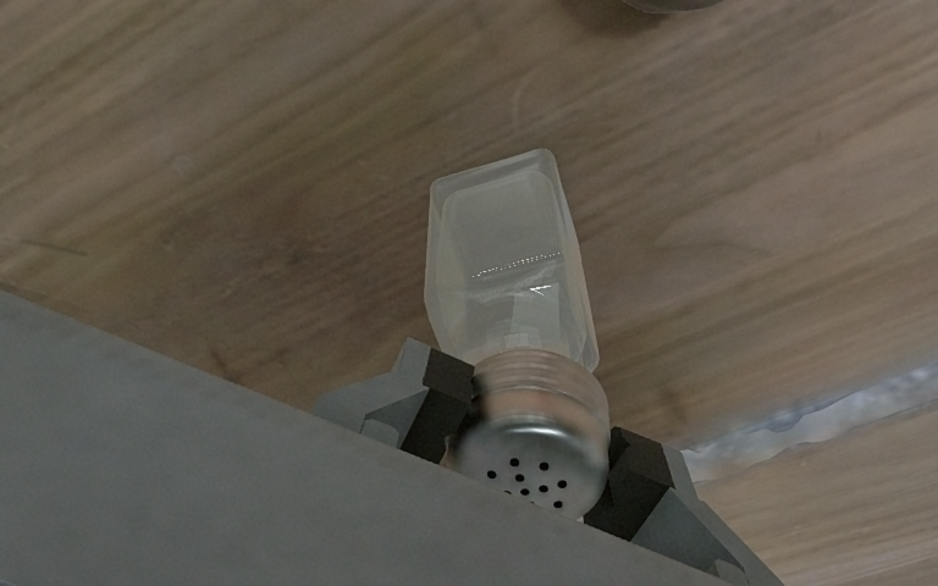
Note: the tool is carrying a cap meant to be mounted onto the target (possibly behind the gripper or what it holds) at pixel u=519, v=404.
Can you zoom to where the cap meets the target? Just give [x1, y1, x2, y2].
[340, 270, 650, 580]
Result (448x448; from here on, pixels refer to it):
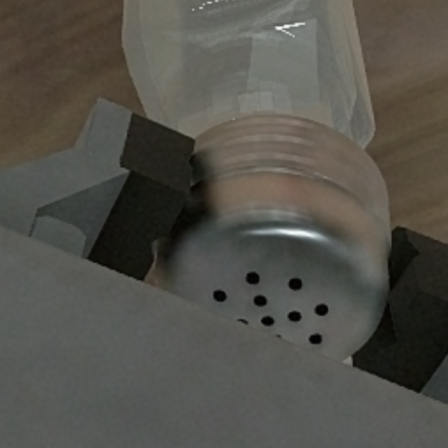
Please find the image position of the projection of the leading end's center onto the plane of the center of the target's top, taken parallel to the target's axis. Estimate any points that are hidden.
(274, 195)
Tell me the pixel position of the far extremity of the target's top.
(265, 270)
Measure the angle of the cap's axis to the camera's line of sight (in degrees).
41
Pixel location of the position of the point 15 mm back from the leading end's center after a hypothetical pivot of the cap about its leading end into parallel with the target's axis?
(281, 278)
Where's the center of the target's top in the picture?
(259, 194)
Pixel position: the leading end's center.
(275, 204)
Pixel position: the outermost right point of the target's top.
(362, 187)
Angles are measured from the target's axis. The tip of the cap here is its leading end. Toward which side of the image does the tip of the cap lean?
Right
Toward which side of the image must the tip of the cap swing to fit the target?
Left
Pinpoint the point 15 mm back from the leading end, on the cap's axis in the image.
(270, 278)
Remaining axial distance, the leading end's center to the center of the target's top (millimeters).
2.0 mm
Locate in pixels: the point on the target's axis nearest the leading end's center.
(260, 203)
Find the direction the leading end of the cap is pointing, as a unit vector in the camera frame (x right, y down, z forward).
[0.11, -0.52, 0.85]
